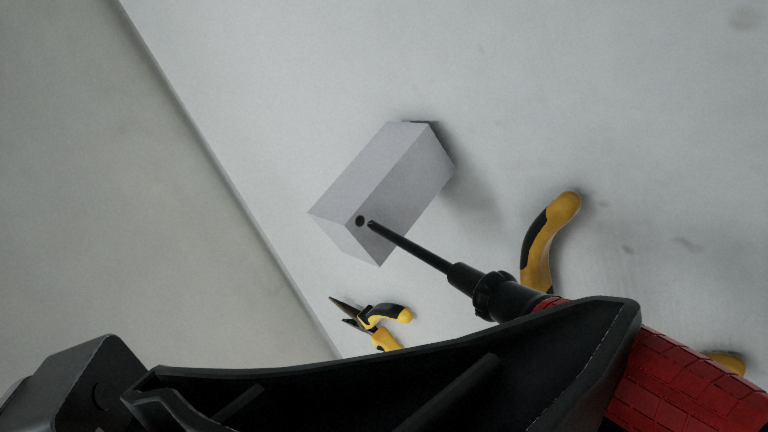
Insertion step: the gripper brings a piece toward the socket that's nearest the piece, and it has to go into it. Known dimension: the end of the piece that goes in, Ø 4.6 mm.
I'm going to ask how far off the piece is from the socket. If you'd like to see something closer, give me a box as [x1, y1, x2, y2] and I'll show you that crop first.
[310, 160, 410, 260]
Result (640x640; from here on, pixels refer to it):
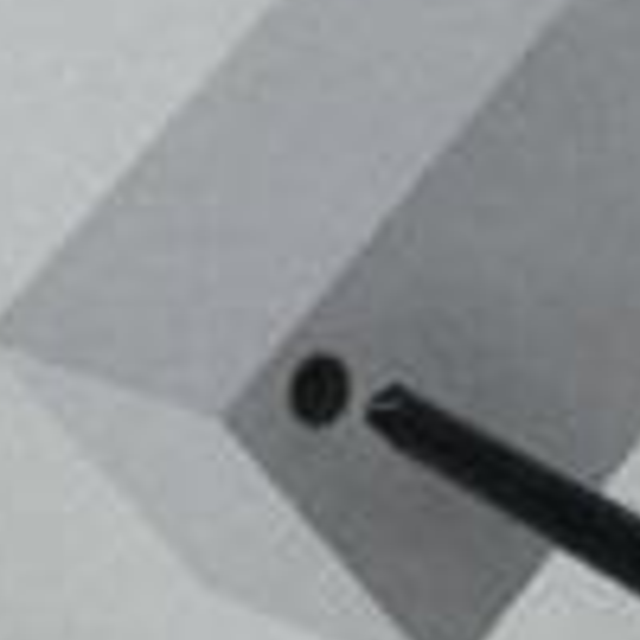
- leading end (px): (372, 401)
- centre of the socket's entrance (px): (320, 391)
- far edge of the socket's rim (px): (347, 399)
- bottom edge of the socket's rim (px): (309, 425)
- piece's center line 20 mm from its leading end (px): (502, 477)
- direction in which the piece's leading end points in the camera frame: [-0.46, -0.24, 0.86]
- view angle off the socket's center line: 37.7 degrees
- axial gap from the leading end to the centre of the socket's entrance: 10.3 mm

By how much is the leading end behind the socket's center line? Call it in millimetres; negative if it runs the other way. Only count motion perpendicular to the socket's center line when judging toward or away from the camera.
-3.2

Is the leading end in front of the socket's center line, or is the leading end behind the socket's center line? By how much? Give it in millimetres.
in front, 3.2 mm

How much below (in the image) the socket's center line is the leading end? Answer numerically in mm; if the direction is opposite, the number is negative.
-0.4

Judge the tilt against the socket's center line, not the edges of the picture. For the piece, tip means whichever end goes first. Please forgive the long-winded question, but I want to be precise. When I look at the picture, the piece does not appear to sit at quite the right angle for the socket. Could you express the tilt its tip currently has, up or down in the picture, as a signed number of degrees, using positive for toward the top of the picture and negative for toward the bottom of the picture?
+6.2°

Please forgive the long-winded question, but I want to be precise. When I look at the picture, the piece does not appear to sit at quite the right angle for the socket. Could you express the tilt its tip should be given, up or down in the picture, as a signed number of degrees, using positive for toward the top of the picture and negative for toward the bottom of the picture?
-6.2°

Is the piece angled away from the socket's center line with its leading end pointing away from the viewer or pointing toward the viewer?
away
